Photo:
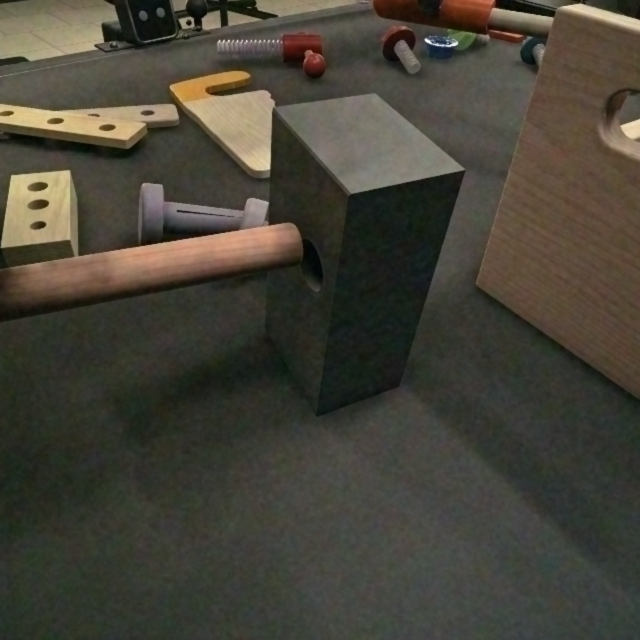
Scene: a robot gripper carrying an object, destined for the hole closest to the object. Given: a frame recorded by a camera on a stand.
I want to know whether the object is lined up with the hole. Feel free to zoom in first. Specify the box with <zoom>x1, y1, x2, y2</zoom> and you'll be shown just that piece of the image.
<zoom>100, 90, 350, 340</zoom>
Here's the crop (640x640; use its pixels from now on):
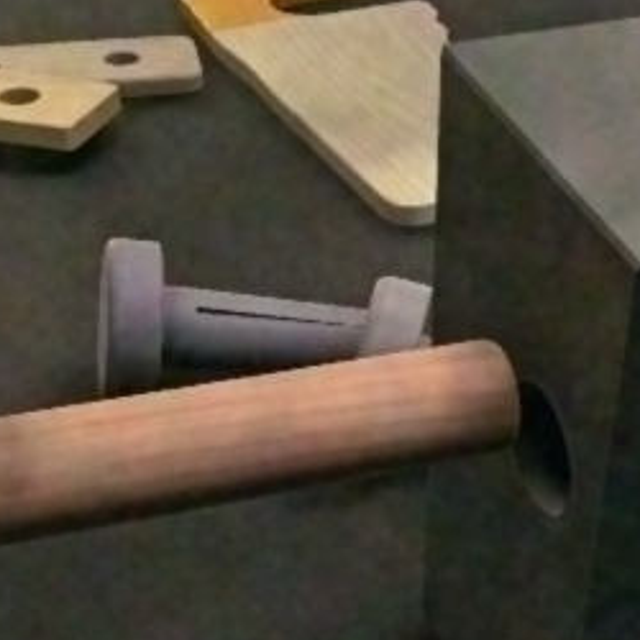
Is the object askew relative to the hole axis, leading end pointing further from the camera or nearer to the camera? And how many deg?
nearer, 3°
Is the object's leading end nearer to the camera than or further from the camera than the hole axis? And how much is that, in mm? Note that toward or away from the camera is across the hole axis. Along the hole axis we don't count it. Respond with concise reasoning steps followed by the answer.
Leading end at [504, 393], hole at [538, 448]
Gap along the axis ≈ 5.0 mm
Pushed straight in, it lands at [541, 384]
Its miss has a component of 18.0 px nearer to the camera
Scale that way ≈ 3.11 px/mm
Offset = 18.0 / 3.11 = 5.8 mm
So: nearer, 5.8 mm
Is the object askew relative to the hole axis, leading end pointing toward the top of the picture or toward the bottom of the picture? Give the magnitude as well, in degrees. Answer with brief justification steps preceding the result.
Leading end at [504, 393]
50 mm back along its center line: [81, 468]
If it were straight, that would be at [89, 493]
The difference has a component of 26.5 px toward the top of the picture
At about 9.24 px/mm, that's 26.5 / 9.24 = 2.9 mm
Its back end leans asin(2.9 / 50) = 3° that way, so its leading end points toward the bottom of the picture
So: down, 3°
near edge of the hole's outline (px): [565, 443]
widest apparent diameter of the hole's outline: 138 px
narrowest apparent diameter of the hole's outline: 52 px
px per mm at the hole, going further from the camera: 3.0
